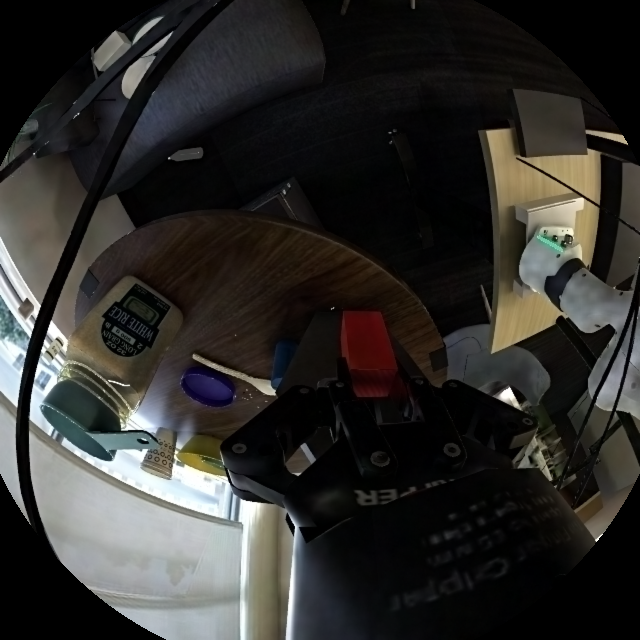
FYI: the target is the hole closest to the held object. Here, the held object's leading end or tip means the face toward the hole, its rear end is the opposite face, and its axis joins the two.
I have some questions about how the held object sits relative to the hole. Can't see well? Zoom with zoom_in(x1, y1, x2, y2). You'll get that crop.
zoom_in(270, 310, 430, 470)
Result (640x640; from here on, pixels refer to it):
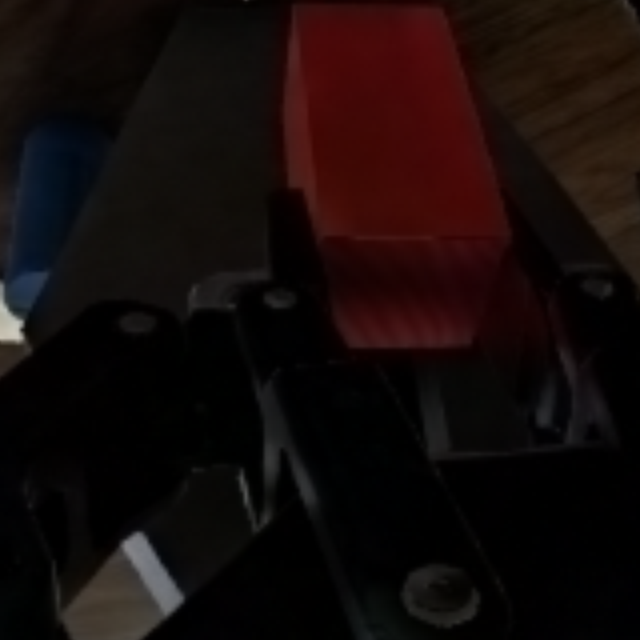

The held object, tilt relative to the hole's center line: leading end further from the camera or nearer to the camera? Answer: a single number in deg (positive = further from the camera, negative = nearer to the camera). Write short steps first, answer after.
If it were straight, the held object would be seen about 41° from end-on
It's seen about 43° from end-on
Its rear end leans 43 - 41 = 2° further from the camera, so its leading end points nearer to the camera
Answer: -2

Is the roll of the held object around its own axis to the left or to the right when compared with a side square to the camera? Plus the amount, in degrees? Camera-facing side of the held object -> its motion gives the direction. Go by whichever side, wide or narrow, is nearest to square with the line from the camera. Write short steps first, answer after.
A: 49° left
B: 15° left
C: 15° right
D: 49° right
Across its leading end, its midline runs from (290, 219) to (443, 219)
Square to the camera, that would run from (292, 204) to (444, 234)
So it's rolled about 15° to the right
Answer: C

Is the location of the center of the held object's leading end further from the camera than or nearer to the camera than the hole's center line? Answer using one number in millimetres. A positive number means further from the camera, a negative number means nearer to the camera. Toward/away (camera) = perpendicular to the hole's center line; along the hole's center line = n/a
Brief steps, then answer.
Leading end at (368, 220), hole at (350, 323)
Gap along the axis ≈ 26.6 mm
Pushed straight in, it lands at (353, 302)
Its miss has a component of 21.2 px further from the camera
Scale that way ≈ 3.89 px/mm
Offset = 21.2 / 3.89 = 5.4 mm
Answer: 5.4
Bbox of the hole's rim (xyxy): [264, 208, 450, 461]
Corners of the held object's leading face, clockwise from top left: (282, 113), (419, 115), (471, 347), (300, 351)
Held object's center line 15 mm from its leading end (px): (379, 163)
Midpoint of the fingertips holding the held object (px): (382, 244)
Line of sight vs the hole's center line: 35°
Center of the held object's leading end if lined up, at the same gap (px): (366, 242)
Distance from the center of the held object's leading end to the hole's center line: 5.5 mm
